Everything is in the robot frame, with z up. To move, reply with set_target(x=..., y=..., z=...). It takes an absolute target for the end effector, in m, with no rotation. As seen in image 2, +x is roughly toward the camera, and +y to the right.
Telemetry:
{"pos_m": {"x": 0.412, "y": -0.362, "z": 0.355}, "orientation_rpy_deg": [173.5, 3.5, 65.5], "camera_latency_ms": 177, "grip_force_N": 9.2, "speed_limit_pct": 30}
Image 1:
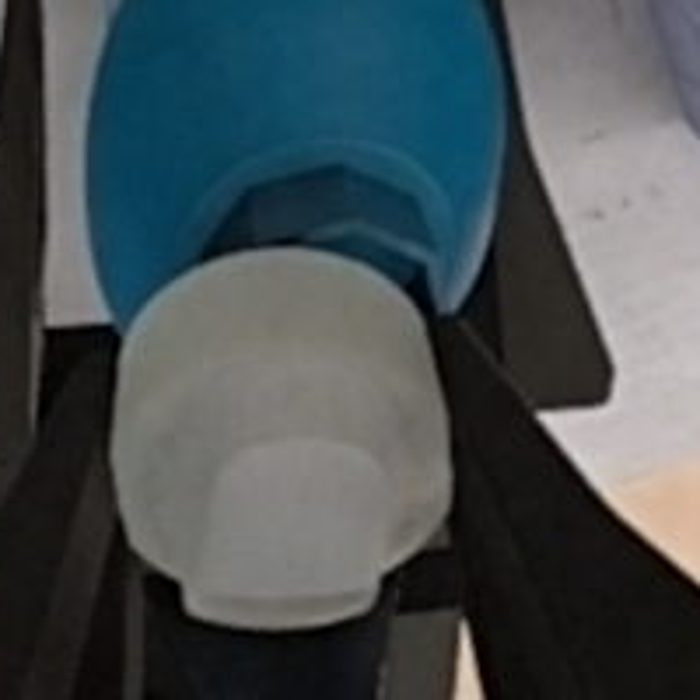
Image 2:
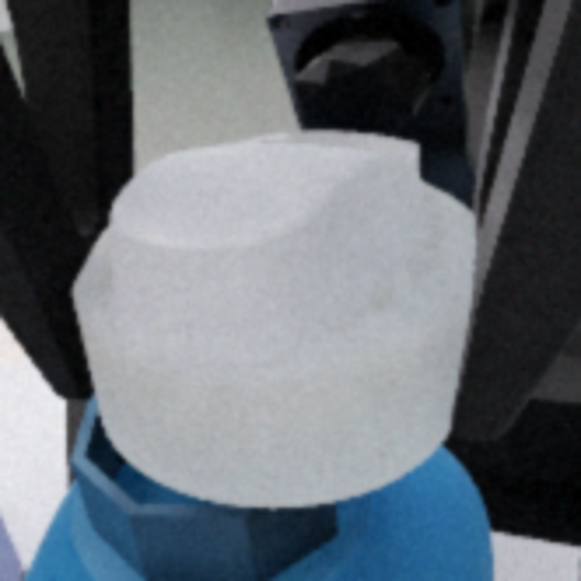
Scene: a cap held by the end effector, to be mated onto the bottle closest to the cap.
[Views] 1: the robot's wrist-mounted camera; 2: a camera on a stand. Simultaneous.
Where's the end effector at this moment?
{"x": 0.412, "y": -0.362, "z": 0.355}
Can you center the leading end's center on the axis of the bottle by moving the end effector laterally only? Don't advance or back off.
set_target(x=0.411, y=-0.369, z=0.355)
